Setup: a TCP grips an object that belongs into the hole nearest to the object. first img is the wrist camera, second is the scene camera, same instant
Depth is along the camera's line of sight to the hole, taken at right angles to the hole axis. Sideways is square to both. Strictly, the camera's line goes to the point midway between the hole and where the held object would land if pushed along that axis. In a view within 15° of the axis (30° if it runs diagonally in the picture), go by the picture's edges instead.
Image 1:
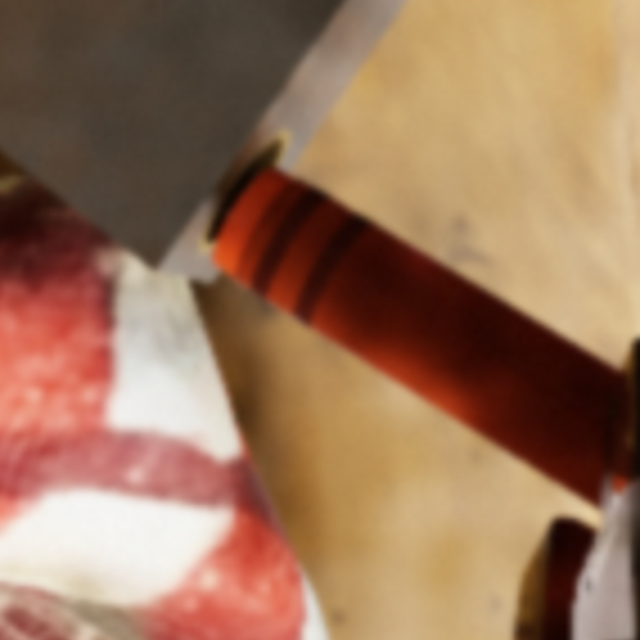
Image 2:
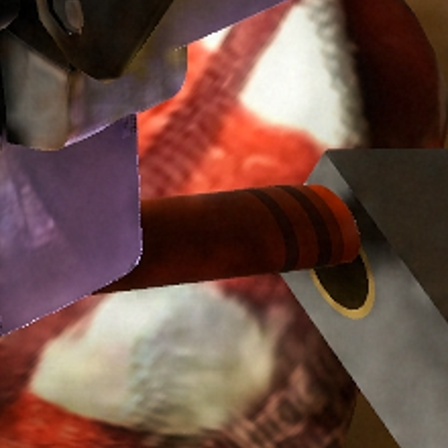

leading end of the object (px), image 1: (241, 212)
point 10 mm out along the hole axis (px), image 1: (318, 246)

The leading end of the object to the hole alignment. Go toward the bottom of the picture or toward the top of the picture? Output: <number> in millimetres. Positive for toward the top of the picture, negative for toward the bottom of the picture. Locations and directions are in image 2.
-4.8

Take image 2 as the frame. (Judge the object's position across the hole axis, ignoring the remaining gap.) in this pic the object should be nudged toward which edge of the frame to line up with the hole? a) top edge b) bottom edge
b
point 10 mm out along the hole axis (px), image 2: (272, 266)

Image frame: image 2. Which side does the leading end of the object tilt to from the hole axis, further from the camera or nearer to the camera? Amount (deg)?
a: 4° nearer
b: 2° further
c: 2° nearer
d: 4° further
d

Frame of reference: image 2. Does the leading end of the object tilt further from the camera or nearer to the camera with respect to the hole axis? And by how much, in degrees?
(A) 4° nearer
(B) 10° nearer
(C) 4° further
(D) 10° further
C
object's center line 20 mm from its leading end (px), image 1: (405, 313)

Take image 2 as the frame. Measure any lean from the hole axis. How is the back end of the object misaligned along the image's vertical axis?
Tilted down

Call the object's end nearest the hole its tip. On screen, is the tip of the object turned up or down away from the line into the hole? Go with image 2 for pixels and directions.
up
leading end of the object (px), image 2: (333, 222)
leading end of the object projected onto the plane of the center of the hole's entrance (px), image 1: (219, 196)
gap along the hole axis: 2.9 mm
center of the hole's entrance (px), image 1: (245, 191)

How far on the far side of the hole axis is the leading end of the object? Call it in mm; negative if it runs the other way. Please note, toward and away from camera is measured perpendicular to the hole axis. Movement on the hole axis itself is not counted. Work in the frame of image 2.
-2.8

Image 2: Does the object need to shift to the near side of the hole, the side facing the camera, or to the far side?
far
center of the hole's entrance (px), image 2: (337, 264)
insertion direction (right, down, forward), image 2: [0.77, -0.03, 0.64]
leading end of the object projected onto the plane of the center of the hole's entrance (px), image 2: (352, 222)
